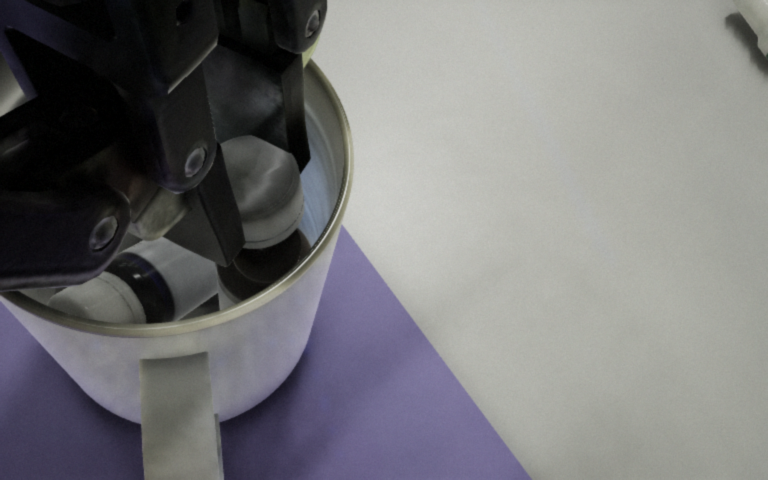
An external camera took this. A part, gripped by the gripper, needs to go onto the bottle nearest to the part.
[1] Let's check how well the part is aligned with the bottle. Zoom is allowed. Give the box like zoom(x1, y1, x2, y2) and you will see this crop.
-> zoom(180, 140, 370, 330)
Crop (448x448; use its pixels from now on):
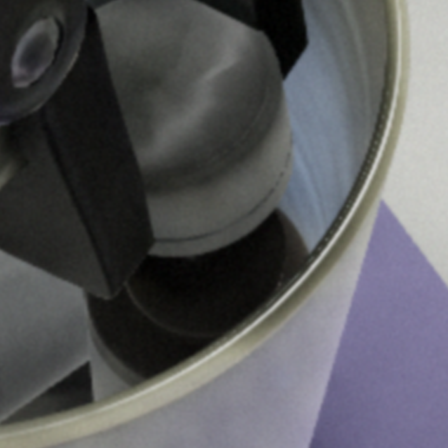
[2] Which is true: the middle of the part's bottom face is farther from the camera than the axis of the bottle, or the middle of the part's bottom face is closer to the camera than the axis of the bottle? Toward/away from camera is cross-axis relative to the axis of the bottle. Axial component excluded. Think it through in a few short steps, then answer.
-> Leading end at (181, 158), bottle at (204, 244)
Gap along the axis ≈ 8.3 mm
Pushed straight on, it lands at (180, 197)
Its miss has a component of 45.5 px farther from the camera
Scale that way ≈ 9.0 px/mm
Offset = 45.5 / 9.0 = 5.1 mm
Final answer: farther
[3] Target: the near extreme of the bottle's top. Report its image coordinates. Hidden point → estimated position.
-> (200, 319)
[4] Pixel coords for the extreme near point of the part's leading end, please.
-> (175, 258)
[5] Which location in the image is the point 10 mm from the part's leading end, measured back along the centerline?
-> (166, 102)
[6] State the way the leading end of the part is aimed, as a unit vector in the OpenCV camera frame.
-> [-0.03, 0.46, 0.89]
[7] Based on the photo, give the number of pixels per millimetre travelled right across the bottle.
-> 10.2
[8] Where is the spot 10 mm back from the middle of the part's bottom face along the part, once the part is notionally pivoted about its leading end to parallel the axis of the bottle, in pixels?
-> (183, 105)
